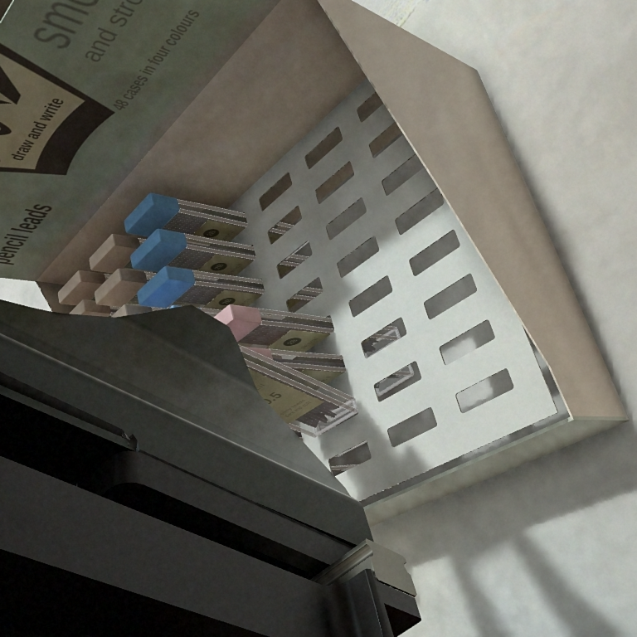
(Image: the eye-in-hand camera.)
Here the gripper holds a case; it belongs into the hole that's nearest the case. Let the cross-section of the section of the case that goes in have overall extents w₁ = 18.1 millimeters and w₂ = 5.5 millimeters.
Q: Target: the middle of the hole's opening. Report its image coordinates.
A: x=337, y=415
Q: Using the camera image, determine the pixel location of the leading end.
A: x=335, y=418
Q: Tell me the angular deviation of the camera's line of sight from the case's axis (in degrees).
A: 42°
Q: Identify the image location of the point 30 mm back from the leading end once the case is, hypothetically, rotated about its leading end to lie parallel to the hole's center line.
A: x=259, y=417
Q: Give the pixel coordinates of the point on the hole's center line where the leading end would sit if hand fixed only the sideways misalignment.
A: x=329, y=415
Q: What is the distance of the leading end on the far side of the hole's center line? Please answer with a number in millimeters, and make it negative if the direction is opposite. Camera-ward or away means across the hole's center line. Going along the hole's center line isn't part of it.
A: -2.3
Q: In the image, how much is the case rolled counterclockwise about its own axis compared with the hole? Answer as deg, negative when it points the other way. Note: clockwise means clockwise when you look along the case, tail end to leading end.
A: 6
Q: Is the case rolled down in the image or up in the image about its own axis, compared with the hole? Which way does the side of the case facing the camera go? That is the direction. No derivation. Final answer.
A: up
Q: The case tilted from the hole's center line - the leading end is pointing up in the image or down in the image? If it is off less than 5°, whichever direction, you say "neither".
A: down
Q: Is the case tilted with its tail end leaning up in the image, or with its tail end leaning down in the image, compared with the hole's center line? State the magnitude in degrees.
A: up, 15°
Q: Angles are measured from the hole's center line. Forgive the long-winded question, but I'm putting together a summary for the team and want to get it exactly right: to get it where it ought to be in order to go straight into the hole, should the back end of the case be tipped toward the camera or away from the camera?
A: Away
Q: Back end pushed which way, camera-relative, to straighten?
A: Away from the camera.
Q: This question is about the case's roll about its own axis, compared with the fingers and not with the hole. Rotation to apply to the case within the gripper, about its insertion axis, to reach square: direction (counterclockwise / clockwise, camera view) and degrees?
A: counterclockwise, 9°
